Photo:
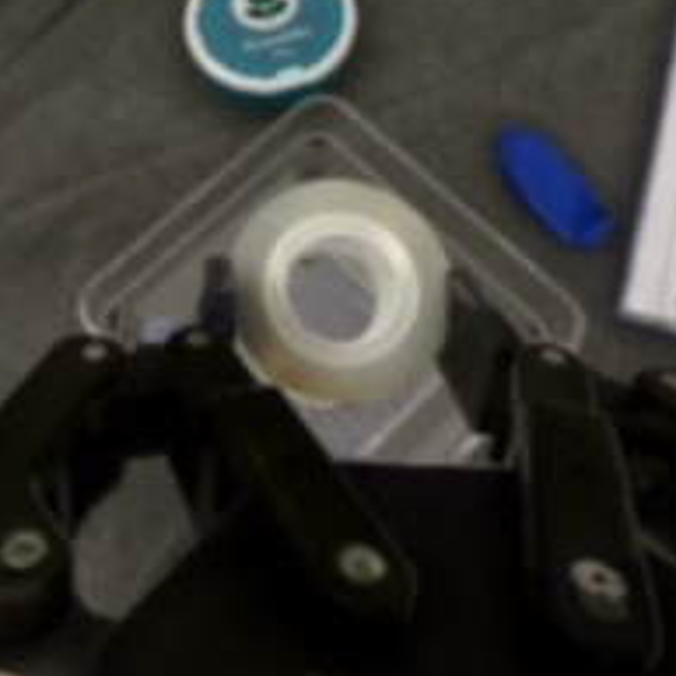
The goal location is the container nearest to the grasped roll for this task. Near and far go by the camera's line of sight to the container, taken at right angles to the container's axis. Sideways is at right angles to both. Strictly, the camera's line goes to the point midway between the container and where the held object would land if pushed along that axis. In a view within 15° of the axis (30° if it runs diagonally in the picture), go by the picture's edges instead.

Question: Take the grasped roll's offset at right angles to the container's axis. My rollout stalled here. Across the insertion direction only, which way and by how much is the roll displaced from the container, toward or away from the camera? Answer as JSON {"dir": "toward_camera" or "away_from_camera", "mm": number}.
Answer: {"dir": "away_from_camera", "mm": 1.9}
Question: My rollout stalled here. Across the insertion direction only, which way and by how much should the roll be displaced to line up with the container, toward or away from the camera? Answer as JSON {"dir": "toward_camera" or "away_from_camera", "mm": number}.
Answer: {"dir": "toward_camera", "mm": 1.9}
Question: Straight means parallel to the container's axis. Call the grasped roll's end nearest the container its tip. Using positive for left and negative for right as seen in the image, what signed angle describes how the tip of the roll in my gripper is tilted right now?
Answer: 6.8°
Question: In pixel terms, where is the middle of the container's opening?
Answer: (321, 311)
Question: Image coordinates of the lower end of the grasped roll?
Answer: (325, 300)
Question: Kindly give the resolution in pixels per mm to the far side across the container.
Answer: 3.6
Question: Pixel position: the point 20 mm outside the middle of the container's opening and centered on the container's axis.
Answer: (328, 290)
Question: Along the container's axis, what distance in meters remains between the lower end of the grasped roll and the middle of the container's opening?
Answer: Can't tell exactly from this far: roughly 0.0000 to 0.0180 m. A closer look would settle it.
